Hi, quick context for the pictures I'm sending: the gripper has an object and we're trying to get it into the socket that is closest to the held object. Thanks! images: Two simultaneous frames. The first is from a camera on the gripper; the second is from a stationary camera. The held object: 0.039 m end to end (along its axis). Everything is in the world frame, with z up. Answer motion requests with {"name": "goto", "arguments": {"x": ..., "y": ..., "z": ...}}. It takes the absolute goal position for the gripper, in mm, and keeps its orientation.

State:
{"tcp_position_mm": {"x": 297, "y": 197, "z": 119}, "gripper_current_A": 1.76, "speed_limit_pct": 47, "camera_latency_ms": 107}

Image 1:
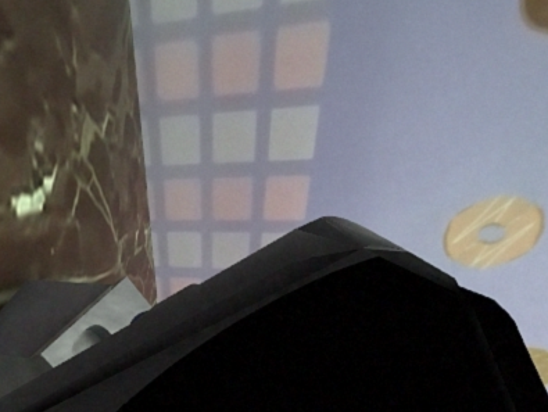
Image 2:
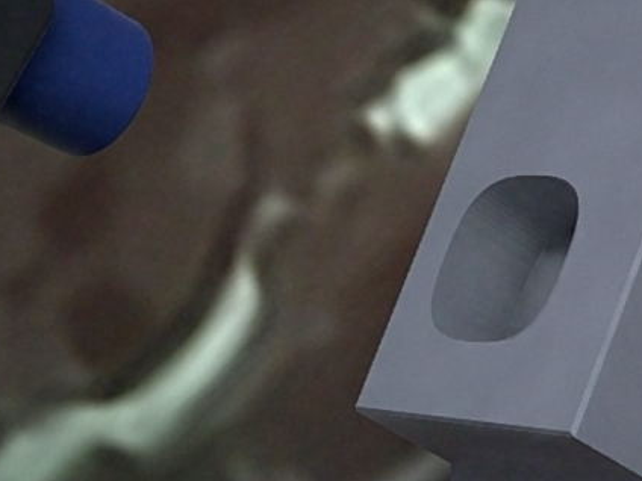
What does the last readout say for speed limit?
47%
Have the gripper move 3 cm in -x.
{"name": "goto", "arguments": {"x": 267, "y": 197, "z": 119}}
